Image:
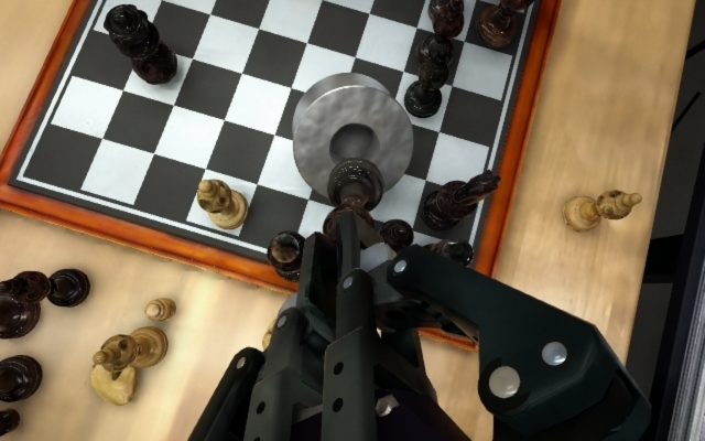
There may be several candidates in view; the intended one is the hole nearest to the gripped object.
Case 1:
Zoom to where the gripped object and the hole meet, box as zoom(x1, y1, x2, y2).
zoom(280, 90, 430, 240)
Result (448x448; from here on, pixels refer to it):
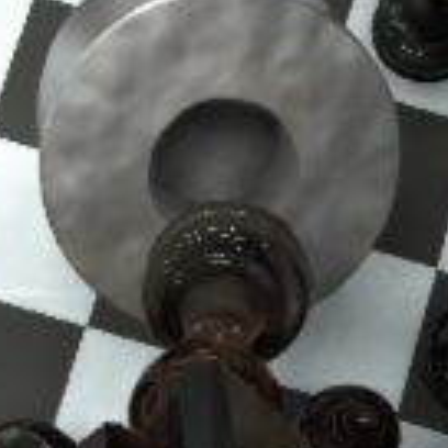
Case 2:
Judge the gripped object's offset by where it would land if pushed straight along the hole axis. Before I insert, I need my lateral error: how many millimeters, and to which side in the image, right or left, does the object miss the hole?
5.7 mm, left
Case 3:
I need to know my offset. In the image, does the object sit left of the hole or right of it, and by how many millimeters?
Left of it, 5.7 mm
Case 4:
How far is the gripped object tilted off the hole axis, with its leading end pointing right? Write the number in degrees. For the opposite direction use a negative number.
11
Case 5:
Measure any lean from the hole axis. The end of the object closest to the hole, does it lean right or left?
It leans right.
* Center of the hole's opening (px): (224, 173)
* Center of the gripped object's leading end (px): (228, 277)
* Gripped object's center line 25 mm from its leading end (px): (220, 349)
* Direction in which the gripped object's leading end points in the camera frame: [0.06, -0.51, 0.86]
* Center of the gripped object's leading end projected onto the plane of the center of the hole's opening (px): (195, 179)
